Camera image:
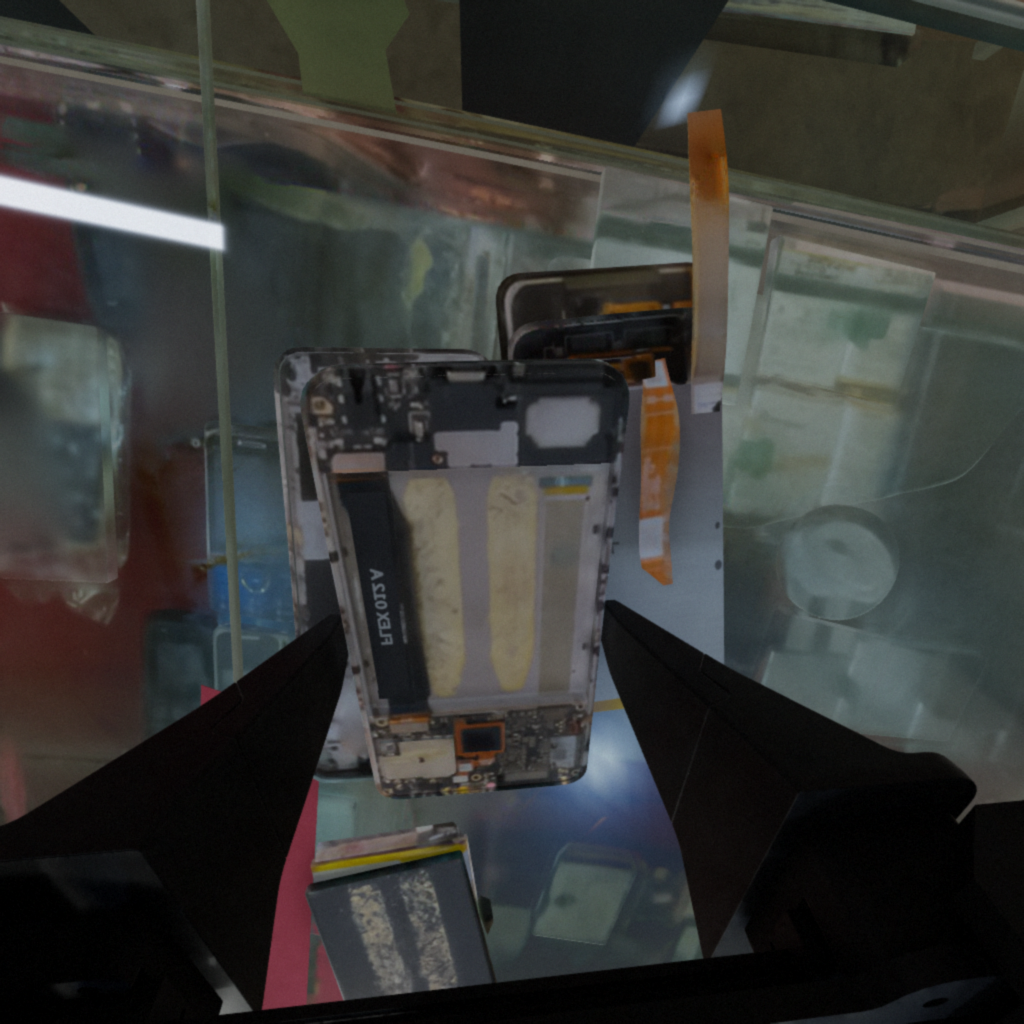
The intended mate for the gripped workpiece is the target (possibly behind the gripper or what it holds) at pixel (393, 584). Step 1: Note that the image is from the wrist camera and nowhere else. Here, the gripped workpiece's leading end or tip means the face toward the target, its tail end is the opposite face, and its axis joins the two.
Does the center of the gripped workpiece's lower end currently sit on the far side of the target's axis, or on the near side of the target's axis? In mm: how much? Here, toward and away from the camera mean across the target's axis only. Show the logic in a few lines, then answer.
Leading end at [476, 617], target at [393, 584]
Gap along the axis ≈ 31.2 mm
Pushed straight on, it lands at [475, 578]
Its miss has a component of 20.3 px to the near side
Scale that way ≈ 2.83 px/mm
Offset = 20.3 / 2.83 = 7.2 mm
Answer: 7.2 mm to the near side
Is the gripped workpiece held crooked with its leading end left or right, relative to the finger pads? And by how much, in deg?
0°
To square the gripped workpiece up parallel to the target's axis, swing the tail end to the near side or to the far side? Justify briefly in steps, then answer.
If it were straight, the gripped workpiece would be seen about 24° from end-on
It's seen about 40° from end-on
Its tail end leans 40 - 24 = 16° to the far side, so its leading end points to the near side
Answer: Near side
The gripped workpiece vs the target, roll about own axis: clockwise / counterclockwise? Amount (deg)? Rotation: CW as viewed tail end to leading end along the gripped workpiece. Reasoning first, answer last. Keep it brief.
Across its leading end, its midline runs from [349, 625] to [598, 610]
Matched to the target, that would run from [348, 621] to [597, 614]
So it's rolled about 2° counterclockwise
Answer: 2° counterclockwise
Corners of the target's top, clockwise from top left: [268, 343], [496, 349], [491, 776], [305, 784]
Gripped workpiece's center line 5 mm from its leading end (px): [477, 630]
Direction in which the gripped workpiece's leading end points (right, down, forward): [-0.10, -0.48, 0.87]
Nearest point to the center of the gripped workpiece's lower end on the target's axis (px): [375, 625]
